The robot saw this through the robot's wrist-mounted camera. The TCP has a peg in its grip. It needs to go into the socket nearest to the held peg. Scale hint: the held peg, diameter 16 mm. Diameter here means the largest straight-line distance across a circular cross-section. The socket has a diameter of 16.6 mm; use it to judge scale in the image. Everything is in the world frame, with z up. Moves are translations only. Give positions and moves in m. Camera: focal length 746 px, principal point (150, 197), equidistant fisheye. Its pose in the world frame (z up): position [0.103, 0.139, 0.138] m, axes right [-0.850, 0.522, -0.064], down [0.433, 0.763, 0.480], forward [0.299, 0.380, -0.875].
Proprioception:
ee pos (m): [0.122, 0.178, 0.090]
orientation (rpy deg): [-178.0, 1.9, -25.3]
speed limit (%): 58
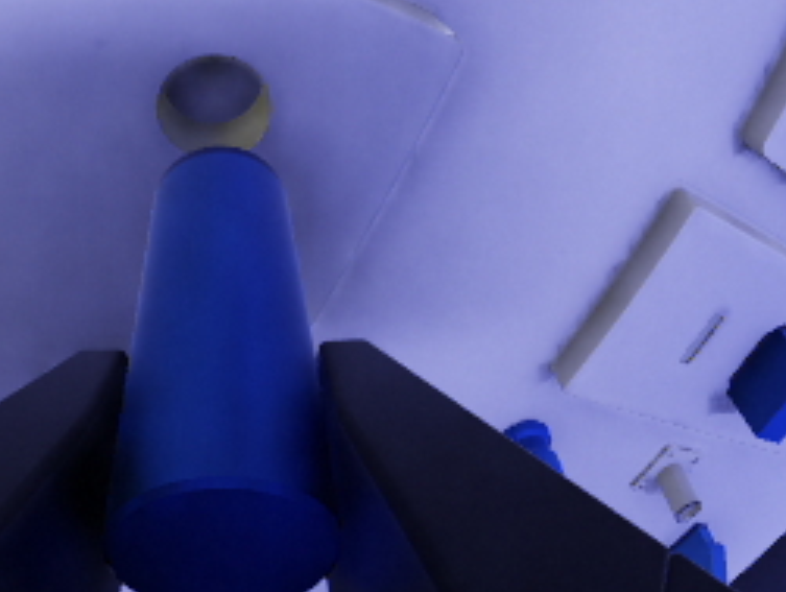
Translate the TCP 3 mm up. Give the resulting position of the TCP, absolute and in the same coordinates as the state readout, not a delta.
[0.122, 0.178, 0.093]

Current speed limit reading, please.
58%
